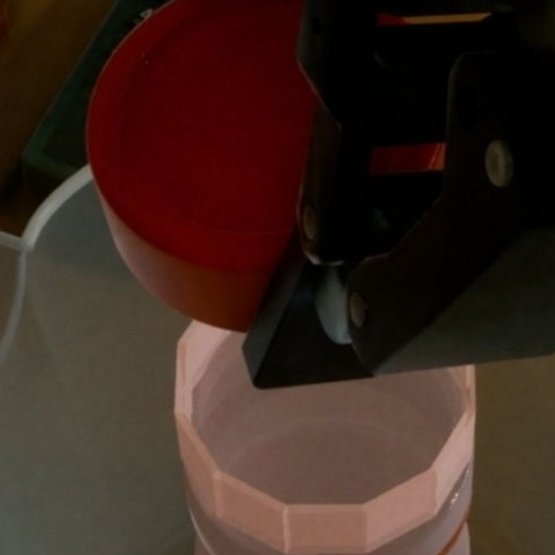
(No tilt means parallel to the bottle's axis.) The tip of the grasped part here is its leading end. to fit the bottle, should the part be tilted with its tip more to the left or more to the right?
left
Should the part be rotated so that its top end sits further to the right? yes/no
yes
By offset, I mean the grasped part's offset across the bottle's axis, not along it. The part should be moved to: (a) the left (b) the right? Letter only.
b
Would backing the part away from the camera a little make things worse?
Yes
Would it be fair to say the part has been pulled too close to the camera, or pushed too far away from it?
pushed
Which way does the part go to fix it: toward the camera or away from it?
Toward the camera, 21.7 mm.
